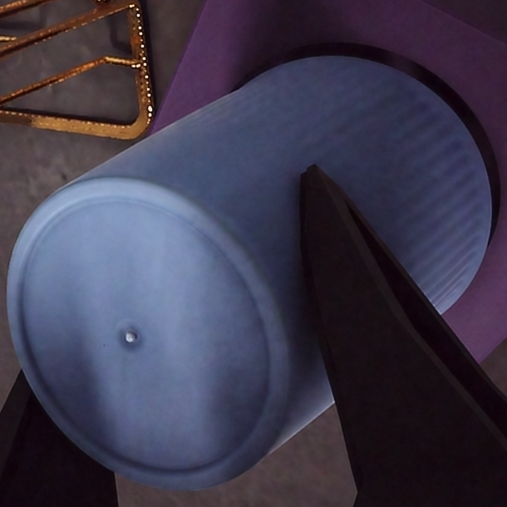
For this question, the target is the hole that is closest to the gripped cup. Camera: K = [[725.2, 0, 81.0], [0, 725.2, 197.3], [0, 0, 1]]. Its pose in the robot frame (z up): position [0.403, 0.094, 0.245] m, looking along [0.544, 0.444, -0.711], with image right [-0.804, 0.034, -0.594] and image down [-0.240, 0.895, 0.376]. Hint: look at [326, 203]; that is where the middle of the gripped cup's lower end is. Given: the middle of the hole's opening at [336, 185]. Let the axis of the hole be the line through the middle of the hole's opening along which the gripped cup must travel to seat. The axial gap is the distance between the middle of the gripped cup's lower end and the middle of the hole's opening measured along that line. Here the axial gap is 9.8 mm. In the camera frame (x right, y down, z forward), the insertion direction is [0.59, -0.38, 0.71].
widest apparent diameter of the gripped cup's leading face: 303 px
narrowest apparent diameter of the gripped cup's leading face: 279 px
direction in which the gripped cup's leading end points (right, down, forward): [0.58, -0.21, 0.79]
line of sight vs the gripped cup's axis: 22 deg
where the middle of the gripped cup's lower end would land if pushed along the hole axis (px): [338, 190]
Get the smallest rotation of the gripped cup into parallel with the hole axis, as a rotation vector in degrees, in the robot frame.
[-11, 1, 0]
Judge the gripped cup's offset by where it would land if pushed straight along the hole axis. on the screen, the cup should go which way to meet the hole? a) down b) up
b
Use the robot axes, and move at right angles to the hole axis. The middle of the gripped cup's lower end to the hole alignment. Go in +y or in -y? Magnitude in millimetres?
-y, 2 mm
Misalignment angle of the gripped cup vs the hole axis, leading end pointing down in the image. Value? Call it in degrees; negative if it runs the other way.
11
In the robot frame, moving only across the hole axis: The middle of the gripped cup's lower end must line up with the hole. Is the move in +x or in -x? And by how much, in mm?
+x, 1 mm
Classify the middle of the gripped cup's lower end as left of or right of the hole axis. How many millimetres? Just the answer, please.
right, 1 mm
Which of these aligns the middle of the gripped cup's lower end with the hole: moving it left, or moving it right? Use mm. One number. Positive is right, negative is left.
-1
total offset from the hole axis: 2 mm
